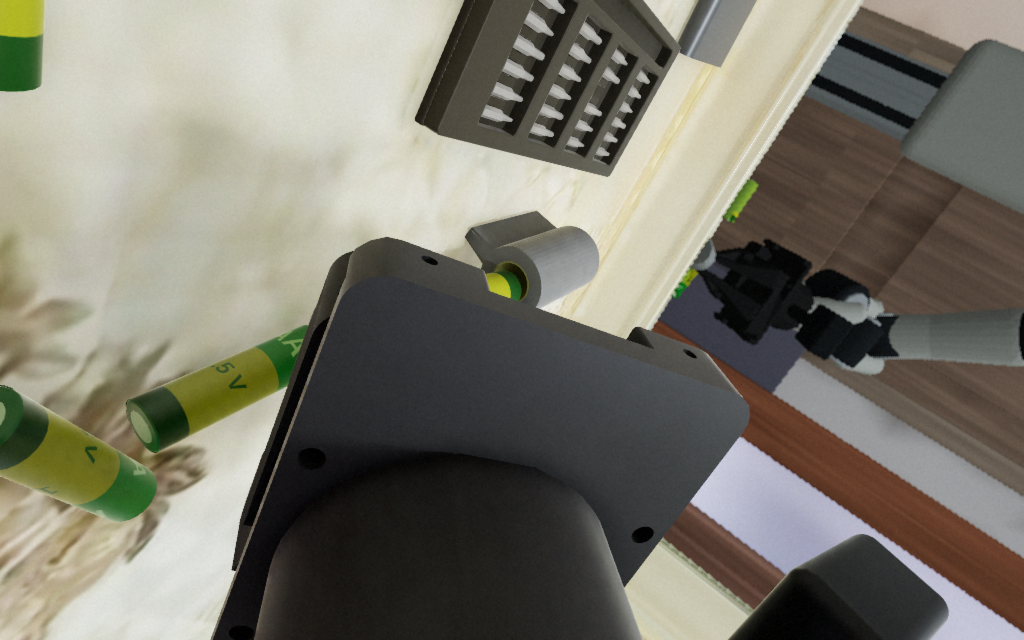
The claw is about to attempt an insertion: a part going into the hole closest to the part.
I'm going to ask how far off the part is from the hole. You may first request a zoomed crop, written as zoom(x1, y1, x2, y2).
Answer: zoom(430, 220, 530, 320)
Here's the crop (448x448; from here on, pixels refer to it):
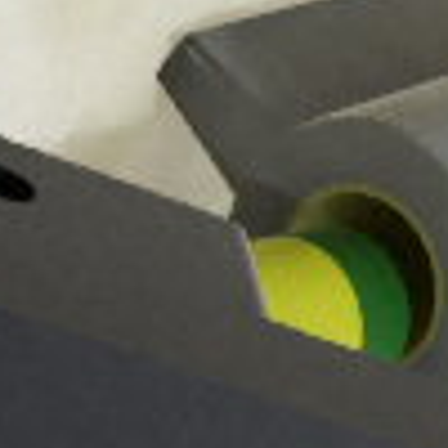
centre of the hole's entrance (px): [357, 281]
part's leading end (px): [339, 308]
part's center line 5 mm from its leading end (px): [305, 318]
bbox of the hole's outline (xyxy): [281, 191, 436, 369]
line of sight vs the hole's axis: 35°
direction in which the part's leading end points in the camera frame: [0.54, -0.19, 0.82]
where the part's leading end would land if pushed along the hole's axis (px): [345, 306]
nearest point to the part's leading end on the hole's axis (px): [351, 283]
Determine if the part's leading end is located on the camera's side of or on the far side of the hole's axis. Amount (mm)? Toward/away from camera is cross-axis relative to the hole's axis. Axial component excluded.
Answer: 2.2 mm to the far side
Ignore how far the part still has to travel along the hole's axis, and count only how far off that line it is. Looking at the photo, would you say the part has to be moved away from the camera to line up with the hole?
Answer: No
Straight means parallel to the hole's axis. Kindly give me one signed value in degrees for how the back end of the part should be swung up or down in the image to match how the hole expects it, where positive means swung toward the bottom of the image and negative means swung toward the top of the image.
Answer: +5°
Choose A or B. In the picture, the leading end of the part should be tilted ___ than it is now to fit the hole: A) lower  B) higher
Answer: B
